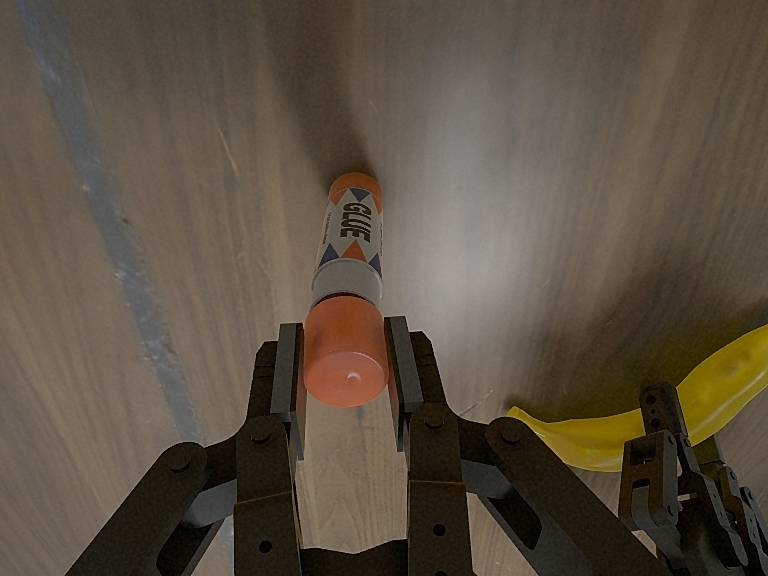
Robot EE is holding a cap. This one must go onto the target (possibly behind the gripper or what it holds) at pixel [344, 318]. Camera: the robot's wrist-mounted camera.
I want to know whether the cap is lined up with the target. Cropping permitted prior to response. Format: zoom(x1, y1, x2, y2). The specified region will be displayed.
zoom(260, 240, 410, 390)
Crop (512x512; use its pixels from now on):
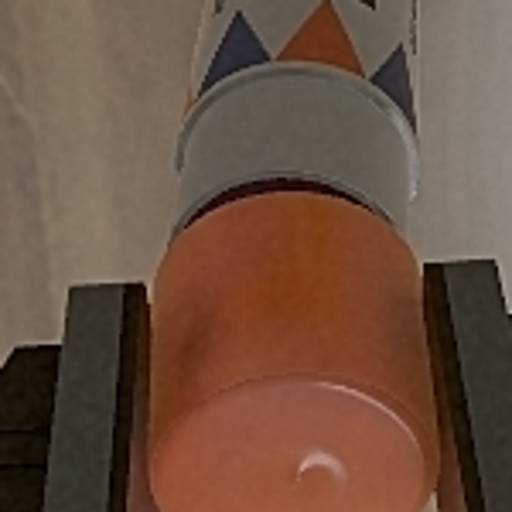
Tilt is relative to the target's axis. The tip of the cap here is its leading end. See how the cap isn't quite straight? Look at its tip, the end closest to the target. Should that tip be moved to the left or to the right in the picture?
Right
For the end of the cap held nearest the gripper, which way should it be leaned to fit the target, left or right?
left
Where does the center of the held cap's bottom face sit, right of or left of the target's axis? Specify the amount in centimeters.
0.03 cm right
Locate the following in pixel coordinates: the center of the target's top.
(288, 268)
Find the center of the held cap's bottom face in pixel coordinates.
(288, 297)
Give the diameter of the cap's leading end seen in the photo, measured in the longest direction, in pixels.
270
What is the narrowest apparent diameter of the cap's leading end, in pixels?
203
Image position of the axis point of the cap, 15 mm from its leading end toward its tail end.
(292, 402)
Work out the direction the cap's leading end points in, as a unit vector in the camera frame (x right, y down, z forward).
[-0.09, -0.59, 0.80]
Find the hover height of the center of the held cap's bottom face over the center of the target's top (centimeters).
0.41
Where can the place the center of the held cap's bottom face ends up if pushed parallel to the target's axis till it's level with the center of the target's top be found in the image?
(290, 271)
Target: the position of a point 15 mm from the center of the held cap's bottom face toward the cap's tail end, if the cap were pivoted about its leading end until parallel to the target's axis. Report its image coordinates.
(278, 402)
